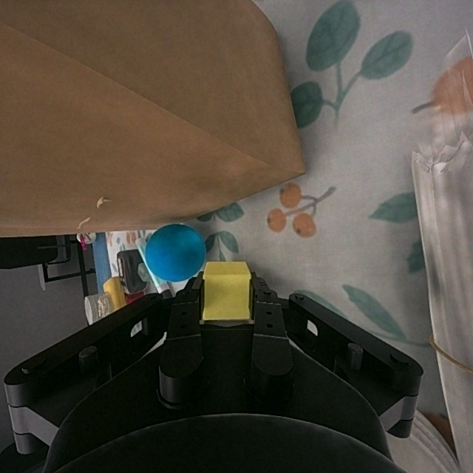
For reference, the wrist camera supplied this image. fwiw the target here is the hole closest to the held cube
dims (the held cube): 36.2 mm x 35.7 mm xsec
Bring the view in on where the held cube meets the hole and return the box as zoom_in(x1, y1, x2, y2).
zoom_in(150, 230, 310, 390)
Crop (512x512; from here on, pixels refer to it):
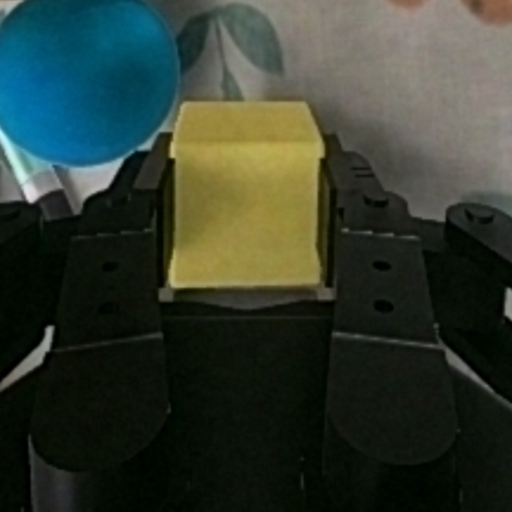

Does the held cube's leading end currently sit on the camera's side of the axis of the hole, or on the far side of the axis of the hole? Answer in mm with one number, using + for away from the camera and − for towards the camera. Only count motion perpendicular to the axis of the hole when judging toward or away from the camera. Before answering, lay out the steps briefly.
Leading end at (244, 248), hole at (244, 336)
Gap along the axis ≈ 13.0 mm
Pushed straight in, it lands at (243, 293)
Its miss has a component of 43.0 px away from the camera
Scale that way ≈ 2.53 px/mm
Offset = 43.0 / 2.53 = 17.0 mm
=> +17.0

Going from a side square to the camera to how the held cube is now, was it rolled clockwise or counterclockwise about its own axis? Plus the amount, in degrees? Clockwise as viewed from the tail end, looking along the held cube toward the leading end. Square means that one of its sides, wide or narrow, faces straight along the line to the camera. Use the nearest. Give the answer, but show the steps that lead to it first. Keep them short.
Across its leading end, its midline runs from (175, 250) to (311, 247)
Square to the camera, that would run from (176, 249) to (311, 248)
So it's rolled about 2° counterclockwise
=> counterclockwise, 2°

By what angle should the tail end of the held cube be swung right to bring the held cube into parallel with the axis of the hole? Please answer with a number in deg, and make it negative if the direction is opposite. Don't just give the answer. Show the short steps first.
Leading end at (244, 248)
30 mm back along its center line: (246, 141)
If it were straight, that would be at (246, 142)
The difference has a component of 0.2 px left
At about 3.84 px/mm, that's 0.2 / 3.84 = 0.1 mm
Its tail end leans asin(0.1 / 30) = 0° that way
=> 0

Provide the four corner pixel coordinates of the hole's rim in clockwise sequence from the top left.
(174, 288), (315, 288), (335, 398), (149, 400)

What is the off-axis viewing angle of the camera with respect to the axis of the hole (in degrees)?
53°

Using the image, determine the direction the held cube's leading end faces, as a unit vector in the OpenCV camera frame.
[-0.02, 0.99, 0.14]

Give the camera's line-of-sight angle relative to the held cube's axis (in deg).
60°

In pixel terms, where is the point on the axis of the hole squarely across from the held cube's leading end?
(245, 287)
